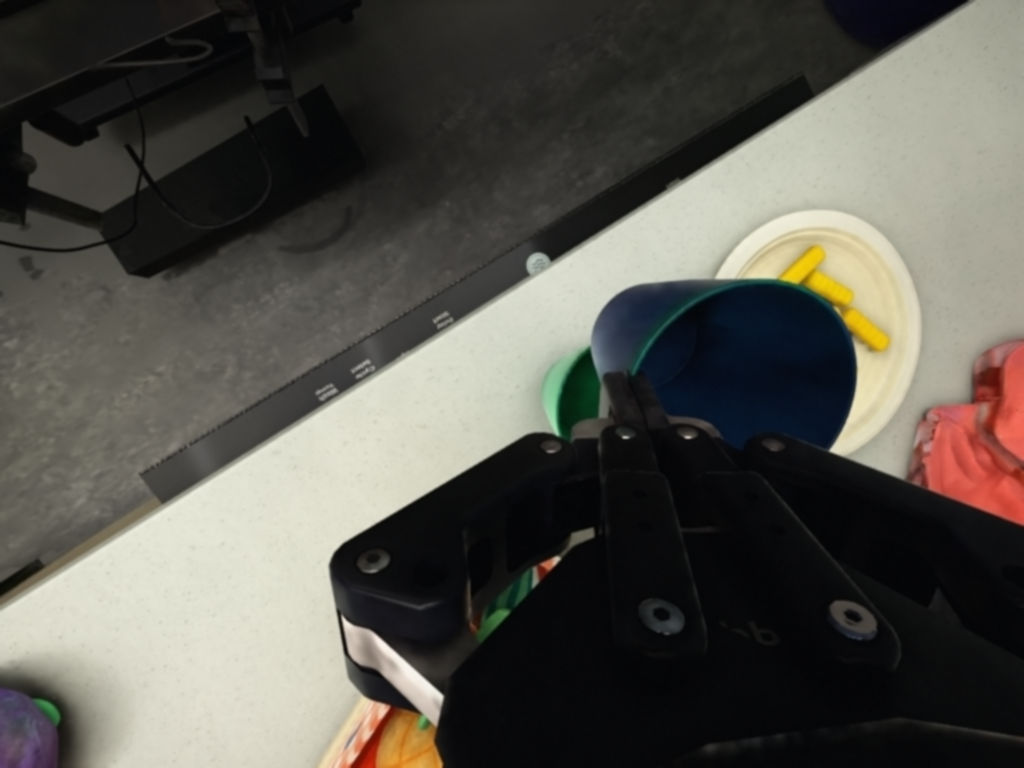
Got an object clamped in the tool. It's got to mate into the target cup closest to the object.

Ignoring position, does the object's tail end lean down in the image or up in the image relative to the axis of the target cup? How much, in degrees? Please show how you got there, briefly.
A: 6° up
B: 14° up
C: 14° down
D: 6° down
Leading end at (644, 338)
50 mm back along its center line: (694, 372)
If it were straight, that would be at (704, 340)
The difference has a component of 32.4 px down in the image
At about 2.7 px/mm, that's 32.4 / 2.7 = 12.0 mm
Its tail end leans asin(12.0 / 50) = 14° that way, so its leading end points up in the image
=> C
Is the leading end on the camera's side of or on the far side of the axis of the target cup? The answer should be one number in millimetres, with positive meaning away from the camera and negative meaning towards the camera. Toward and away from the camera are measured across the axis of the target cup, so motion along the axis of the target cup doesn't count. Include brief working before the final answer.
Leading end at (644, 338), target cup at (630, 409)
Gap along the axis ≈ 22.9 mm
Pushed straight in, it lands at (624, 337)
Its miss has a component of 20.9 px towards the camera
Scale that way ≈ 1.83 px/mm
Offset = 20.9 / 1.83 = 11.4 mm
=> -11.4
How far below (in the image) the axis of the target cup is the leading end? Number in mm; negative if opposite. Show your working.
Leading end at (644, 338), target cup at (630, 409)
Gap along the axis ≈ 22.9 mm
Pushed straight in, it lands at (624, 337)
Its miss has a component of 69.6 px up in the image
Scale that way ≈ 1.97 px/mm
Offset = 69.6 / 1.97 = 35.3 mm
=> -35.3
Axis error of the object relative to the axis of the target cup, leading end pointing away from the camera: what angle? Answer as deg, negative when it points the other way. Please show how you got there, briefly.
If it were straight, the object would be seen about 26° from end-on
It's seen about 26° from end-on
Its tail end leans 26 - 26 = 0°
=> 0
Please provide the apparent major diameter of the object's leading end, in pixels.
114 px
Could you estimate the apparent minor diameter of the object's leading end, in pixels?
100 px
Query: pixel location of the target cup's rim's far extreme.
(695, 422)
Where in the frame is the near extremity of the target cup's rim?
(560, 397)
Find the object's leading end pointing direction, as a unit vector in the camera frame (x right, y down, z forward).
[-0.14, -0.33, 0.93]
